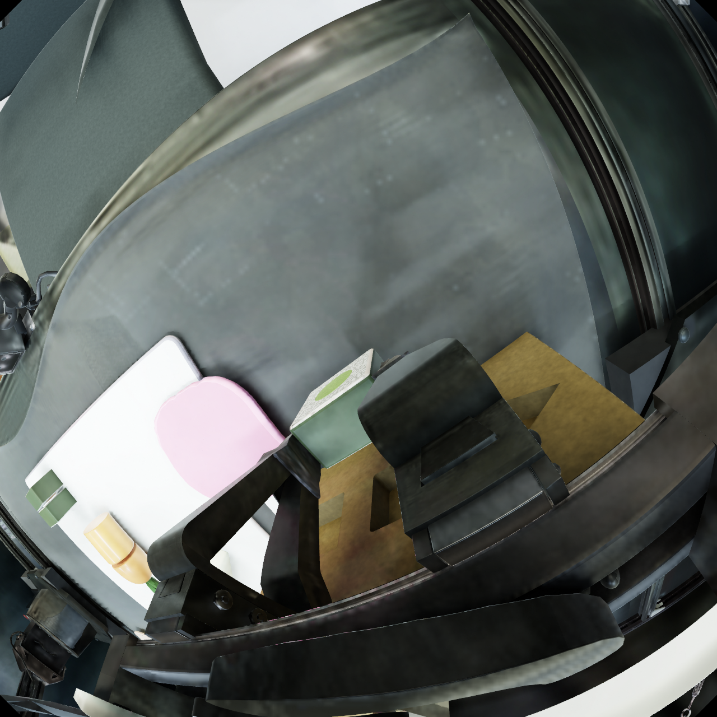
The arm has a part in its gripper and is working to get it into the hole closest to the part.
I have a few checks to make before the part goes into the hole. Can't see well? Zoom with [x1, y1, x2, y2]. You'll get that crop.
[300, 370, 530, 600]
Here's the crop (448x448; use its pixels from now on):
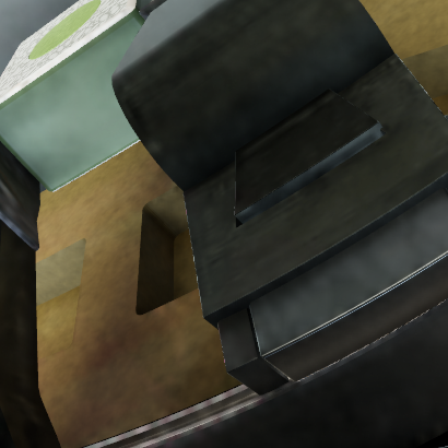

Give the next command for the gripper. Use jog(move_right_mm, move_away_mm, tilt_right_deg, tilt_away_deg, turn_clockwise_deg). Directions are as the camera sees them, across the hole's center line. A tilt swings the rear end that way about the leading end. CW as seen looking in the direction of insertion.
jog(-4.1, -7.7, 0, 1, 0)

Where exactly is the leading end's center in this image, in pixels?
(128, 102)

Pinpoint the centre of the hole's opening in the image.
(209, 219)

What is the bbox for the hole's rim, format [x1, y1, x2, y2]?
[135, 127, 299, 318]

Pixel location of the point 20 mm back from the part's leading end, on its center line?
(68, 33)

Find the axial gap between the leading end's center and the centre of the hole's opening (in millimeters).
30.3 mm

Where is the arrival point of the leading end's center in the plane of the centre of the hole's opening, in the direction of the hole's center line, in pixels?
(210, 193)

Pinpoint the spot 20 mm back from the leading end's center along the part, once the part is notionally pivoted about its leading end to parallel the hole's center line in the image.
(67, 33)
